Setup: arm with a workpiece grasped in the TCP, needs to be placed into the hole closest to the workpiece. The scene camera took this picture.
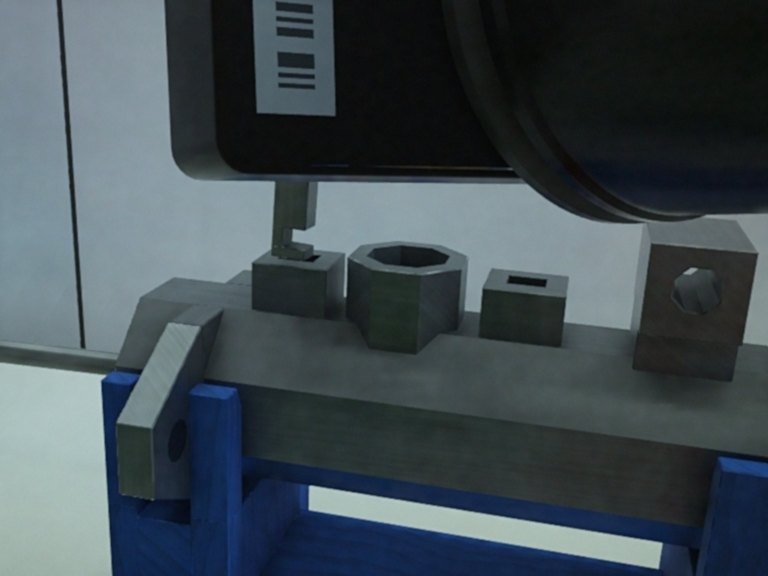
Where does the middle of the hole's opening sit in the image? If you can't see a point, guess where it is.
(299, 257)
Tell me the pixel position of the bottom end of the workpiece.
(292, 255)
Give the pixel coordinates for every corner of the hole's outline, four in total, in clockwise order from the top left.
(277, 258), (286, 251), (321, 255), (313, 262)
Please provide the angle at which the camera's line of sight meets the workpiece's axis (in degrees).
75
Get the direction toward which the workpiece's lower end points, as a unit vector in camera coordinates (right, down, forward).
[-0.09, 0.95, 0.29]
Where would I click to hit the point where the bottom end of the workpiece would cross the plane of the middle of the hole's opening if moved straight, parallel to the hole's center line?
(292, 267)
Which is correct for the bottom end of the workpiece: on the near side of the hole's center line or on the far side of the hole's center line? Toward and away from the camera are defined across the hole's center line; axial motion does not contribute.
near side
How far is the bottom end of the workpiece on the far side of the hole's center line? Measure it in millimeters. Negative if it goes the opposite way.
-8.7
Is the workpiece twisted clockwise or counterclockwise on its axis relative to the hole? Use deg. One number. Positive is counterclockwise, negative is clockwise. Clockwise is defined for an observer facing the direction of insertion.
-5
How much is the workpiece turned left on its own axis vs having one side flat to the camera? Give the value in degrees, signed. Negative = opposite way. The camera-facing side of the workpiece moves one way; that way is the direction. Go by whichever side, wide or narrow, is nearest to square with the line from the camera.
23
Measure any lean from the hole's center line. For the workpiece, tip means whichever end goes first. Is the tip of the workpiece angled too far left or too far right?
Too far left
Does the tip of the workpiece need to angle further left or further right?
Further right
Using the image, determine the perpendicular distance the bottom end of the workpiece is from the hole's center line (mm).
8.9
